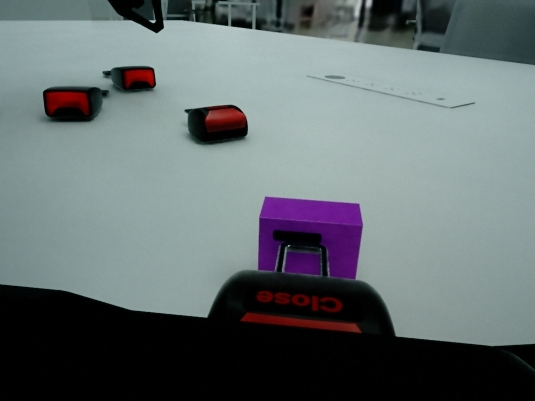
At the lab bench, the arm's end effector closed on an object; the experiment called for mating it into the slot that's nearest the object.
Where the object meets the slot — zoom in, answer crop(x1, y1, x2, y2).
crop(160, 160, 400, 400)
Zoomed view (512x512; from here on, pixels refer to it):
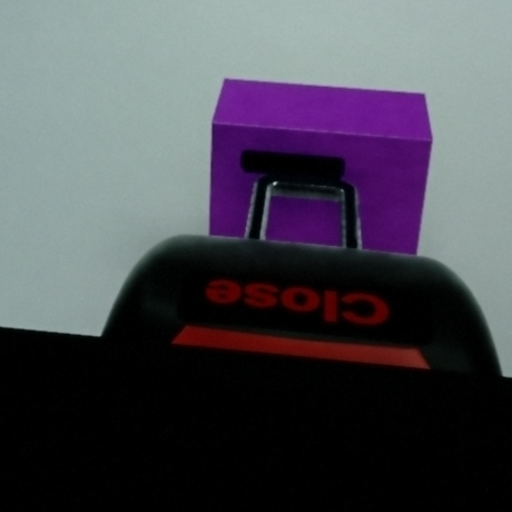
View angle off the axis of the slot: 30°
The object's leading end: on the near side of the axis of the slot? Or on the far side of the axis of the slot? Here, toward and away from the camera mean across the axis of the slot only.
Near side
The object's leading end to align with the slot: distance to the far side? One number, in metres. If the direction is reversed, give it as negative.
+0.007
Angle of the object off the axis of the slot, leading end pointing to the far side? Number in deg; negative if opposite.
+4
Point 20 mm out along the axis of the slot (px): [287, 214]
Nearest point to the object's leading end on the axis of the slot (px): [287, 210]
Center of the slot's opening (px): [292, 165]
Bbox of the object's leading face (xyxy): [260, 172, 352, 191]
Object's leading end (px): [306, 182]
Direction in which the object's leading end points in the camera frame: [0.10, -0.35, 0.93]
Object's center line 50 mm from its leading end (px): [297, 333]
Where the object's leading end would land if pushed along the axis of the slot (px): [309, 138]
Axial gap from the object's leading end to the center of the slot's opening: 0.018 m
